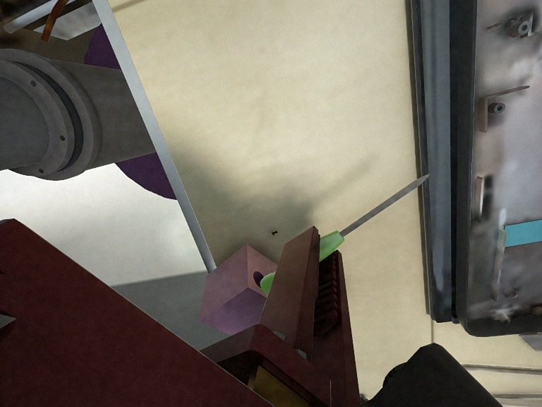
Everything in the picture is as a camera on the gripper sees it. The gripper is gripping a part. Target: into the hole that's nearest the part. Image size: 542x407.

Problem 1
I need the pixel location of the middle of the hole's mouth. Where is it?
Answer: (260, 279)

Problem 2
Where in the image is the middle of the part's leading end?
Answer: (264, 287)

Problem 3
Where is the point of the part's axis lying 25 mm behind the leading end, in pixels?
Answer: (296, 265)

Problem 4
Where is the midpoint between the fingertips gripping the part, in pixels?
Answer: (312, 250)

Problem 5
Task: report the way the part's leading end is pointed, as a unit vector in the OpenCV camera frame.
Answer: [-0.73, 0.61, 0.33]

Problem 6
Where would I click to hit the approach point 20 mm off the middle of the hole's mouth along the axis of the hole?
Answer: (283, 263)

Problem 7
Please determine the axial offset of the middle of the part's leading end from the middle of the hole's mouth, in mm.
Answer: 6

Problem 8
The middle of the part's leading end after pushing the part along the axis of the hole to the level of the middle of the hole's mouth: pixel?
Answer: (257, 292)

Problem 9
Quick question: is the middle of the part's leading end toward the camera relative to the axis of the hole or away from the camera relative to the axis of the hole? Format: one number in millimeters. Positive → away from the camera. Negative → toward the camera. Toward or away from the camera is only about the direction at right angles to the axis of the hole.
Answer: -10

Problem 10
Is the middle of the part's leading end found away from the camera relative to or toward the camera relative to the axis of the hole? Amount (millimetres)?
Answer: 10 mm toward

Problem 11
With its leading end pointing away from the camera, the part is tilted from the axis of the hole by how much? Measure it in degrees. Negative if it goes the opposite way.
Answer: 0

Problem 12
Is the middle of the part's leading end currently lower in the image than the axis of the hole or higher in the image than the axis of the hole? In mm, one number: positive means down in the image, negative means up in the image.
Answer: 5

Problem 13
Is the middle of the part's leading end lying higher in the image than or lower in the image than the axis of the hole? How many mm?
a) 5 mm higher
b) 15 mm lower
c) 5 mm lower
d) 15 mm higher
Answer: c
